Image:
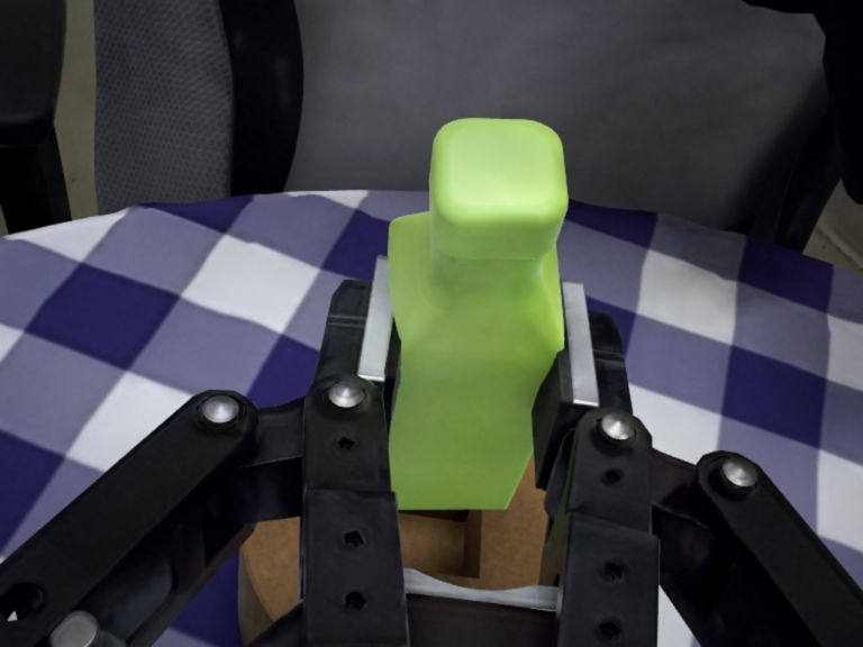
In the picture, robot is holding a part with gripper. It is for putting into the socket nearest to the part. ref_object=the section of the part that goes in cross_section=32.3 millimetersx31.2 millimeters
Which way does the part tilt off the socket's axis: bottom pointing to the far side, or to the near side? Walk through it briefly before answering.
If it were straight, the part would be seen about 34° from end-on
It's seen about 21° from end-on
Its rear end leans 34 - 21 = 13° to the near side, so its bottom points to the far side
=> far side
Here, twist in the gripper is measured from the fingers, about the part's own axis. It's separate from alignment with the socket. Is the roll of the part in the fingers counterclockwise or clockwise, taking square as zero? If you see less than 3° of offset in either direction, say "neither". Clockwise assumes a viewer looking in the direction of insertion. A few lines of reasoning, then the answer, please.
Across its bottom, its midline runs from [380, 454] to [500, 454]
Square in the fingers, that would run from [380, 447] to [500, 461]
So it's rolled about 7° counterclockwise
=> counterclockwise
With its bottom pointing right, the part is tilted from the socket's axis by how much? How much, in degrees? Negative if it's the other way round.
+2
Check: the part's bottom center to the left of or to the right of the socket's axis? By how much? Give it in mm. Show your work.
Bottom at [440, 454], socket at [422, 518]
Gap along the axis ≈ 36.0 mm
Pushed straight in, it lands at [418, 522]
Its miss has a component of 2.4 px left
Scale that way ≈ 3.5 px/mm
Offset = 2.4 / 3.5 = 0.7 mm
=> 0.7 mm left
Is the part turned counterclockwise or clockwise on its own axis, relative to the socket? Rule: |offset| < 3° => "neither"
counterclockwise
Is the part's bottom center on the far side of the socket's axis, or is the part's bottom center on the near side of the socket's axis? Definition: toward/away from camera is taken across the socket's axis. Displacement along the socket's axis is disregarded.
near side
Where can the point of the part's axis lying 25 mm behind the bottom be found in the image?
[448, 416]
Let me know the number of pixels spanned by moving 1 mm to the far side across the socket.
3.1
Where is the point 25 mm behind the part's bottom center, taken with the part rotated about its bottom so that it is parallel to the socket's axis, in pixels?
[458, 397]
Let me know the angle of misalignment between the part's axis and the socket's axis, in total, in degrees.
14
